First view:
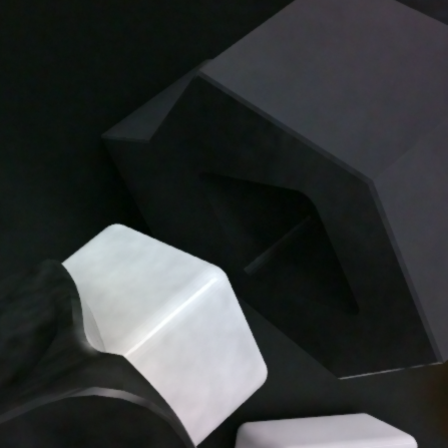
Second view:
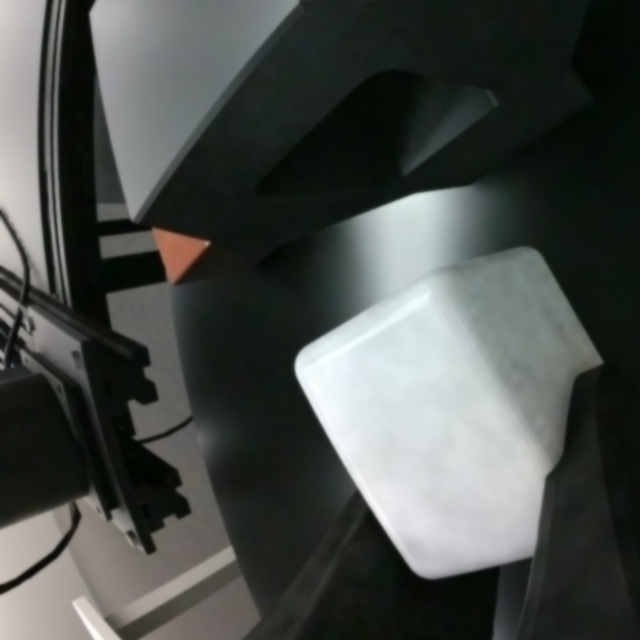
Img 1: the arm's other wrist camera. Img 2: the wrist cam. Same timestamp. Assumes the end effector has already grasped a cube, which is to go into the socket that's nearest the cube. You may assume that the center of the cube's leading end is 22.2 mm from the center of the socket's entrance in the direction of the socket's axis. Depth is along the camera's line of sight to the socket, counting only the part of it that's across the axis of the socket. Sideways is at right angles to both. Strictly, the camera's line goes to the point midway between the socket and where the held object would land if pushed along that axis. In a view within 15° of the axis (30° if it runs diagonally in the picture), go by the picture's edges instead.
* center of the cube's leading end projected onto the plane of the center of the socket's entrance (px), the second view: [351, 158]
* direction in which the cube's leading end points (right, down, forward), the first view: [0.76, -0.59, 0.28]
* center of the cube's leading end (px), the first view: [192, 292]
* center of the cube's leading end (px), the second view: [420, 294]
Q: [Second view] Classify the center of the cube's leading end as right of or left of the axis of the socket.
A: left
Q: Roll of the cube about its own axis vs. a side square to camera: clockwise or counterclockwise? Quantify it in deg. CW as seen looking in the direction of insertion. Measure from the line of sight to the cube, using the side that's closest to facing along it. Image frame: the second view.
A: counterclockwise, 31°
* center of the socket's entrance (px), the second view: [387, 141]
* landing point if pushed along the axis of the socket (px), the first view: [277, 223]
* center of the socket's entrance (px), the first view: [274, 240]
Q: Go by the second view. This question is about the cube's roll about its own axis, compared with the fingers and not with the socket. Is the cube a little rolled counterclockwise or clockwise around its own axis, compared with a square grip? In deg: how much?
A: clockwise, 7°
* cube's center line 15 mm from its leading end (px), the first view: [133, 343]
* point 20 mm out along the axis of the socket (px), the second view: [450, 260]
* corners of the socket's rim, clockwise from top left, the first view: [194, 169], [309, 192], [364, 319], [246, 276]
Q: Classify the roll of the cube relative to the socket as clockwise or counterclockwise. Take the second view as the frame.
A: clockwise
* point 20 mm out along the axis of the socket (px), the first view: [200, 300]
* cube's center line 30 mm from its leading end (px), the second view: [526, 477]
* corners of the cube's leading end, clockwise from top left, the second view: [282, 357], [438, 261], [533, 239], [409, 312]
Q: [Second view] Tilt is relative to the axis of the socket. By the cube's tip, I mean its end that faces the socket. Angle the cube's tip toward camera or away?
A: toward
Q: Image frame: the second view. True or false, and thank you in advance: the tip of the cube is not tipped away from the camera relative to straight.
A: False
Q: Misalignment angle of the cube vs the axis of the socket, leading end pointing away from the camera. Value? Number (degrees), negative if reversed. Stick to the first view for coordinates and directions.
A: 1
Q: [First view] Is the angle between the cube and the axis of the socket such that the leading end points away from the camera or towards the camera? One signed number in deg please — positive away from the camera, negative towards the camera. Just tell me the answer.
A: 1
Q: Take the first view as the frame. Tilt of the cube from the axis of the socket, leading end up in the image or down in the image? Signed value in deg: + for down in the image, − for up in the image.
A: -1
